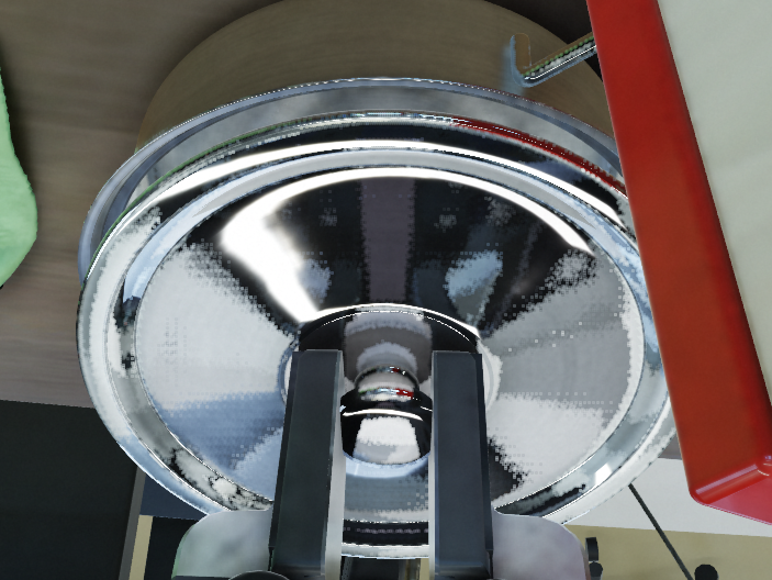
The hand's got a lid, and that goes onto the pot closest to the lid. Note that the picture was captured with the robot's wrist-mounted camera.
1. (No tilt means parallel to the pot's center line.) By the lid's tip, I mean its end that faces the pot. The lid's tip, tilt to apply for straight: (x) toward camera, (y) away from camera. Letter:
x
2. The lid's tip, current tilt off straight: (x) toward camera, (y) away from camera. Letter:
y
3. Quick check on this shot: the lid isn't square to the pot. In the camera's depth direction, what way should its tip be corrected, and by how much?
Toward the camera, 13°
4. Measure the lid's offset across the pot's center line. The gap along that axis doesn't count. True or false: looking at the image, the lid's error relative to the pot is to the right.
True
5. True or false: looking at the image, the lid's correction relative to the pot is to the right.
False
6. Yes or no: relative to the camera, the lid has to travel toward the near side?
Yes
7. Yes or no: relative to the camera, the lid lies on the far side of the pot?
Yes
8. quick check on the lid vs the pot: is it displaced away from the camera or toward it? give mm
away from the camera, 1.8 mm
